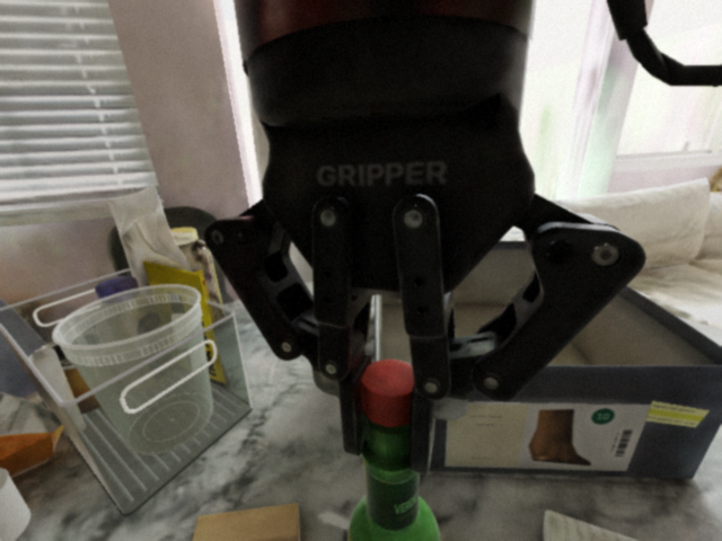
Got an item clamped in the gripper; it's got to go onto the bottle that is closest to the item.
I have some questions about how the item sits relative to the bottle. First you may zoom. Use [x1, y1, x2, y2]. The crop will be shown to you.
[320, 340, 440, 460]
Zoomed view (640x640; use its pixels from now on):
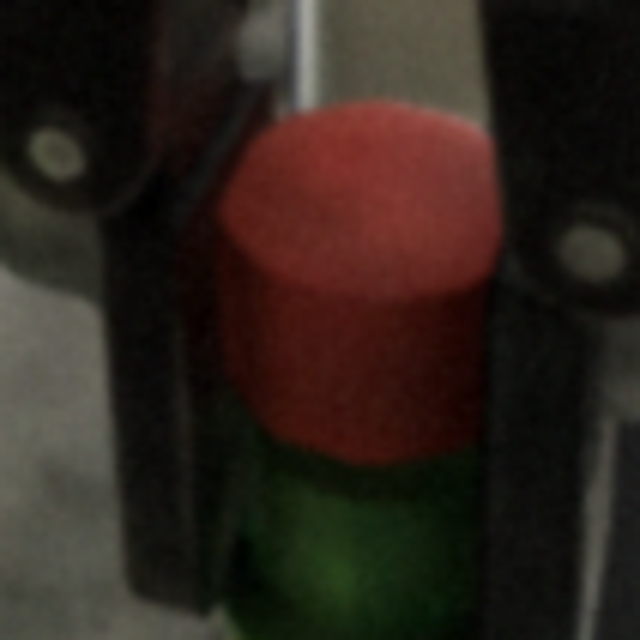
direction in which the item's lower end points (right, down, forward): [0.06, 0.94, 0.35]

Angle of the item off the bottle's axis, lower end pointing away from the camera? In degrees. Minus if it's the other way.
-2
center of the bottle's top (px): [379, 392]
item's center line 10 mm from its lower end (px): [373, 240]
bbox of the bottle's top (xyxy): [248, 294, 511, 501]
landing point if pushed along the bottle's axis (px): [376, 387]
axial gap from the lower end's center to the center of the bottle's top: 4.3 mm
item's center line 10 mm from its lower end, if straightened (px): [375, 243]
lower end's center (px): [376, 345]
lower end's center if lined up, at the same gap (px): [378, 350]
